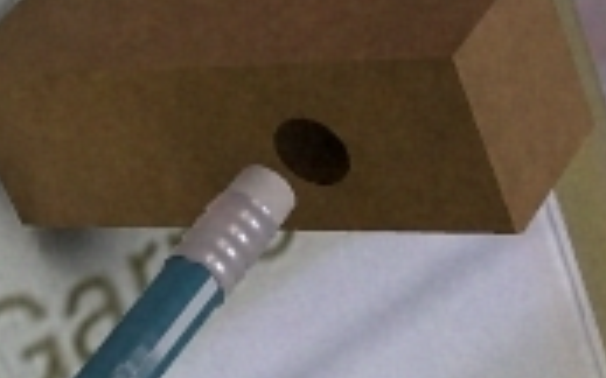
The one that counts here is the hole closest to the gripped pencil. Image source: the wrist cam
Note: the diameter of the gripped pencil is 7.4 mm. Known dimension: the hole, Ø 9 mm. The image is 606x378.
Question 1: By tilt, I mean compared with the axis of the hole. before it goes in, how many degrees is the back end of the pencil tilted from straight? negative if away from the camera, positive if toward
-5°

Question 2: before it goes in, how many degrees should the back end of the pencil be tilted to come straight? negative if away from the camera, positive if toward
+5°

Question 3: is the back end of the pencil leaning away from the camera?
yes

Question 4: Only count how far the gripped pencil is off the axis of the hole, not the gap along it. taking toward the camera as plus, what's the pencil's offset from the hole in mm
+5 mm
